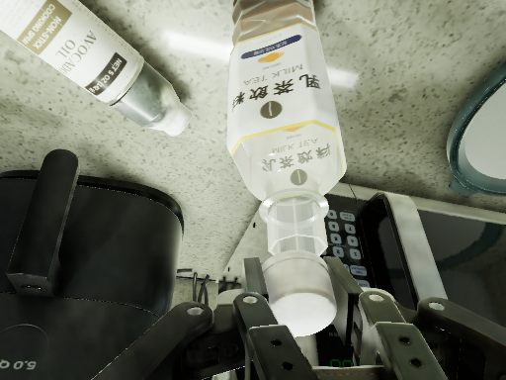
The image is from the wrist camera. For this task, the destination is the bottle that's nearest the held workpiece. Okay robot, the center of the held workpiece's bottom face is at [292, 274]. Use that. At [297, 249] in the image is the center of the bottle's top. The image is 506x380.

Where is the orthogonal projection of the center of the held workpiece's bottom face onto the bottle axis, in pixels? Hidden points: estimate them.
[299, 265]

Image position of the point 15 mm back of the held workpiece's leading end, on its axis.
[297, 301]

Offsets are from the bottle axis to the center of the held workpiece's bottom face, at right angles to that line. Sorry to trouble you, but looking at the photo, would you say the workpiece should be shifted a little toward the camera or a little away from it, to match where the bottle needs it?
toward

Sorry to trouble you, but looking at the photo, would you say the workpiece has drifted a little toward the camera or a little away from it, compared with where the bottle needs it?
away

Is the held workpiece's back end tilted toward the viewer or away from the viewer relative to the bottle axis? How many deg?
16° toward

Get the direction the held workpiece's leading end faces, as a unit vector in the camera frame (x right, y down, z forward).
[-0.05, -0.59, 0.80]

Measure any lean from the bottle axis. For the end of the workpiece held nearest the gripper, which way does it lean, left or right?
right

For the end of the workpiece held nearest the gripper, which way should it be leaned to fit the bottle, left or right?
left

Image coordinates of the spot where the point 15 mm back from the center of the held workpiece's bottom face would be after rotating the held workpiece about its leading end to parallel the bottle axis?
[295, 306]

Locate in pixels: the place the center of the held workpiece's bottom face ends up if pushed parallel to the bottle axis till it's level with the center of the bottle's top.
[291, 257]
